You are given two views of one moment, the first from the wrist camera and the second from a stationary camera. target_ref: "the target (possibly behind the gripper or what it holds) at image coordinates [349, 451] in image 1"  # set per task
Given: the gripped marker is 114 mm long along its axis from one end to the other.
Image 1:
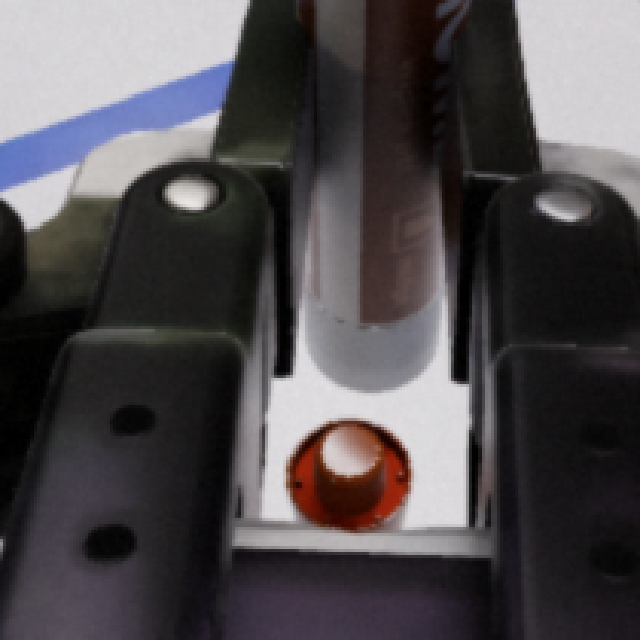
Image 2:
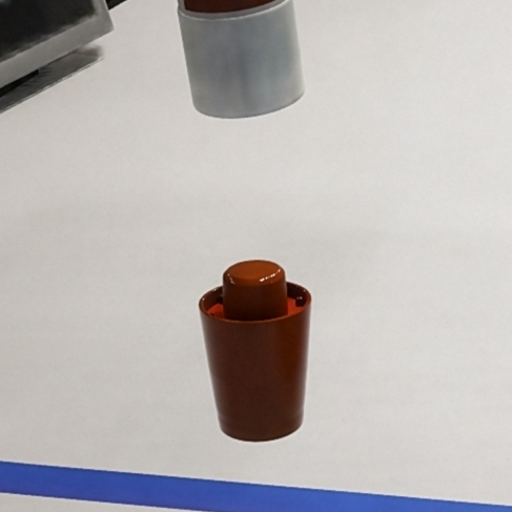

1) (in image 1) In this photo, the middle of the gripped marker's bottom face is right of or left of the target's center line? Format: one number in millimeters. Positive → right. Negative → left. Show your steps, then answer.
Leading end at (371, 330), target at (349, 451)
Gap along the axis ≈ 30.7 mm
Pushed straight on, it lands at (370, 464)
Its miss has a component of 21.3 px right
Scale that way ≈ 6.88 px/mm
Offset = 21.3 / 6.88 = 3.1 mm
Answer: 3.1
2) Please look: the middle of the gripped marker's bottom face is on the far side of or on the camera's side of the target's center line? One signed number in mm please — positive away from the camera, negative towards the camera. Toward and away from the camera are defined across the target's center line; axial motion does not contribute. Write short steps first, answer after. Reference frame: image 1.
Image 1: leading end at (371, 330), target at (349, 451)
Image 2: leading end at (249, 96), target at (253, 268)
Let g be the gap along the axis, d the offset away from image 1's camera, and s the offset to the right in image 1
s ≈ 3.1 mm
In image 1 it looks 15.1 mm out along the axis: 0.55 g + 0.84 d - 0.01 s = 15.1
In image 2 it looks 27.3 mm out along the axis: 0.93 g + 0.25 d - 0.26 s = 27.3
Solving: g = 30.8 mm, d = -2.2 mm
Answer: -2.2
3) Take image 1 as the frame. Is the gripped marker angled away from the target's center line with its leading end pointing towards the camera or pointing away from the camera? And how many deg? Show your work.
If it were straight, the gripped marker would be seen about 38° from end-on
It's seen about 29° from end-on
Its rear end leans 38 - 29 = 9° towards the camera, so its leading end points away from the camera
Answer: Away, 9 degrees
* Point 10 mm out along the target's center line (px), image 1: (349, 410)
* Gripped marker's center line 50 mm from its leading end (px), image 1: (379, 99)
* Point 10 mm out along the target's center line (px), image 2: (251, 212)
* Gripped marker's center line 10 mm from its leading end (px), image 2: (240, 38)
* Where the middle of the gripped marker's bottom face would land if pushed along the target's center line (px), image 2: (257, 276)
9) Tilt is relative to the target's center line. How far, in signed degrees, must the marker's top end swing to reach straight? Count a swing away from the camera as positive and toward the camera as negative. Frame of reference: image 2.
+6°
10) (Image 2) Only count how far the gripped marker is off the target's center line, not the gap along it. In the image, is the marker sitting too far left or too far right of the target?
Right
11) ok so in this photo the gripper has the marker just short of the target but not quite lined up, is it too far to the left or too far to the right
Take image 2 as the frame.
too far to the right
